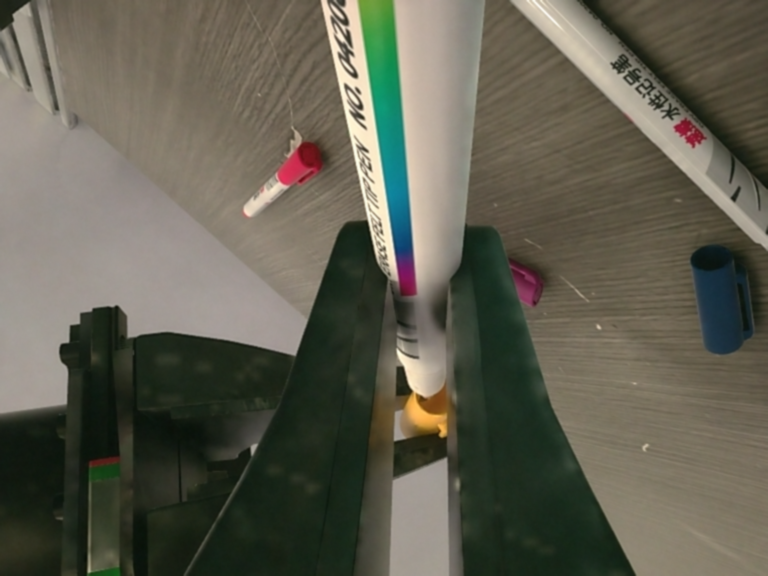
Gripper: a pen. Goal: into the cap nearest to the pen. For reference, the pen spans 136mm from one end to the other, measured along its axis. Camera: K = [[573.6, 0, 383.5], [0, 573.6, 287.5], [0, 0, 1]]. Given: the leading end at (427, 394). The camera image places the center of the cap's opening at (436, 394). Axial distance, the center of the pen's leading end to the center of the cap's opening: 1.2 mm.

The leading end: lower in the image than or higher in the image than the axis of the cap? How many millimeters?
0 mm
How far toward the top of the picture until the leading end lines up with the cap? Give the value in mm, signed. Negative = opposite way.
0
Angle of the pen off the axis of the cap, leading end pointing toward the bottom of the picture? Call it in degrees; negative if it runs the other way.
1
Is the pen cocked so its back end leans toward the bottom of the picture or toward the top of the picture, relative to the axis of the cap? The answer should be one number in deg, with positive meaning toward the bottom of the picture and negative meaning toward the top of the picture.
-1
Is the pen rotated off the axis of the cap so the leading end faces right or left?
Right
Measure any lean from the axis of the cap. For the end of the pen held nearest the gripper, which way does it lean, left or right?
left
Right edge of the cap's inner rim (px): (455, 394)
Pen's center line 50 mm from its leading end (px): (423, 321)
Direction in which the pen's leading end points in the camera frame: [0.08, 0.40, 0.91]
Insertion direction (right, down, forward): [-0.05, 0.39, 0.92]
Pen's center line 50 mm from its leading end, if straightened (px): (464, 325)
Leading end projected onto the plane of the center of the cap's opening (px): (426, 395)
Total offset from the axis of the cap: 2 mm
